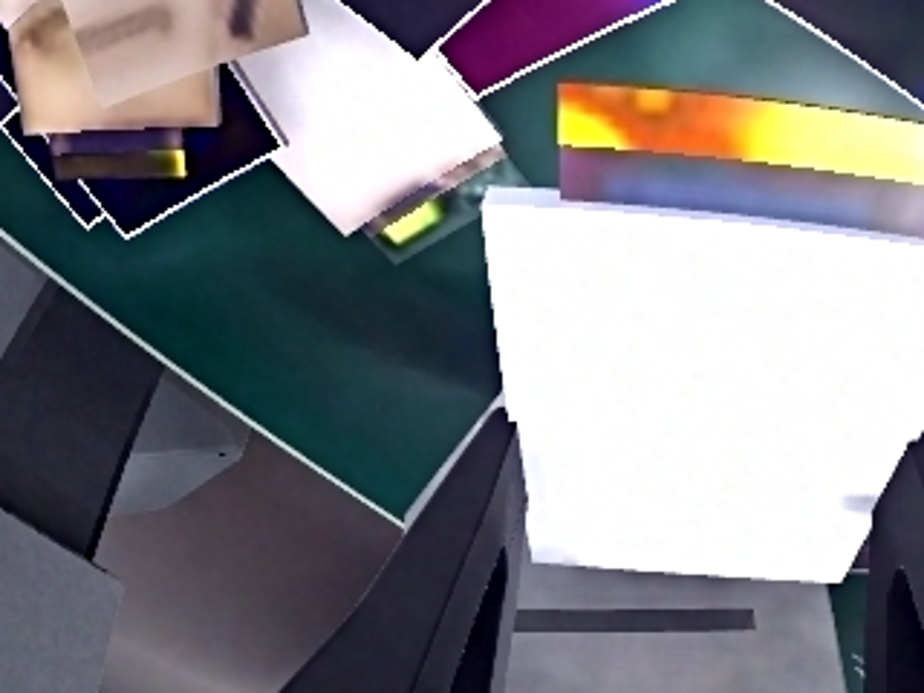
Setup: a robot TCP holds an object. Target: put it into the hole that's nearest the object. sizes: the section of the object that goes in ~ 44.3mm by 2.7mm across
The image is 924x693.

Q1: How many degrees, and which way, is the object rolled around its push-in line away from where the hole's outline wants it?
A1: 5.9° clockwise.
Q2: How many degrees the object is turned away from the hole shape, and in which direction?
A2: 5.9° clockwise
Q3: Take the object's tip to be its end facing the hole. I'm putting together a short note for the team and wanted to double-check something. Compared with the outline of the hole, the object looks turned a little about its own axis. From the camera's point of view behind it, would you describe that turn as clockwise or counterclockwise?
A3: Clockwise
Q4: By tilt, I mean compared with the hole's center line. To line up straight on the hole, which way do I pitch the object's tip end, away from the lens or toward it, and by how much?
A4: Toward the lens, 5.8°
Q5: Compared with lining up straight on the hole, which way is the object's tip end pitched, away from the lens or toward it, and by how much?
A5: Away from the lens, 5.8°
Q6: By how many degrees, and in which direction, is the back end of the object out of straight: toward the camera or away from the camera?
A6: 5.8°, toward the camera
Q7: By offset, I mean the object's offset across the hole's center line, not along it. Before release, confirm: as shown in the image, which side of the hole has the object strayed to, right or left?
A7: Right
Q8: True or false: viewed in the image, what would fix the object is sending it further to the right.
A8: False
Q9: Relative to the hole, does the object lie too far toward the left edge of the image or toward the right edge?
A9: It lies too far toward the right edge.
